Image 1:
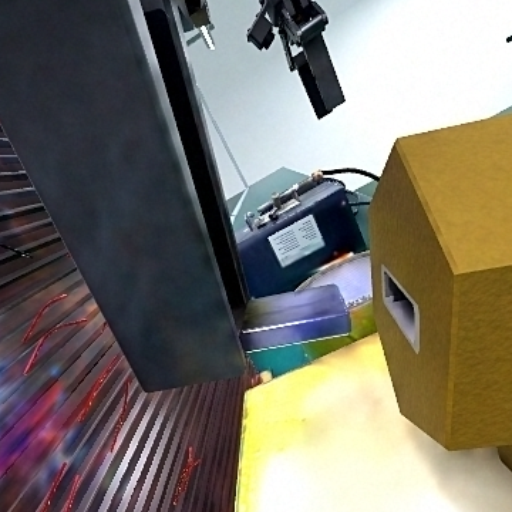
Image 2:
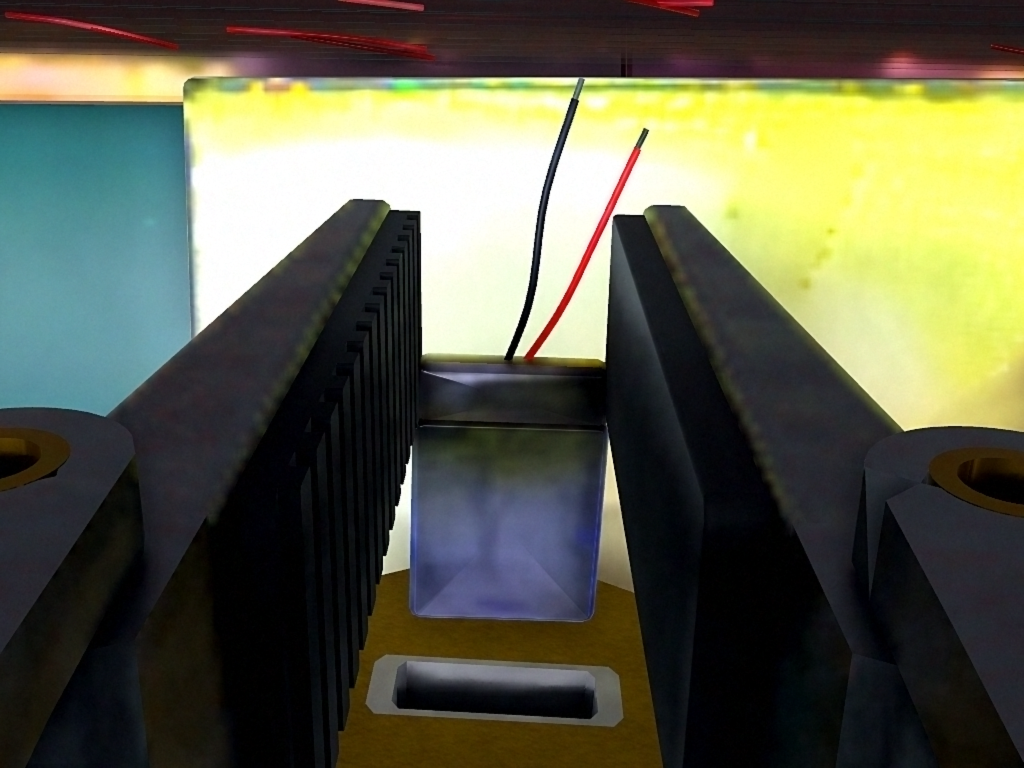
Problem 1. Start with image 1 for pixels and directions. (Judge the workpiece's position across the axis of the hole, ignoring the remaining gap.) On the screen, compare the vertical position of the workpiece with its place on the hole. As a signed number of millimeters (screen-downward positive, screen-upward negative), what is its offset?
-1.4 mm
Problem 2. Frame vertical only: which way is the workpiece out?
Toward the top
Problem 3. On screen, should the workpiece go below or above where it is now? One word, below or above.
below
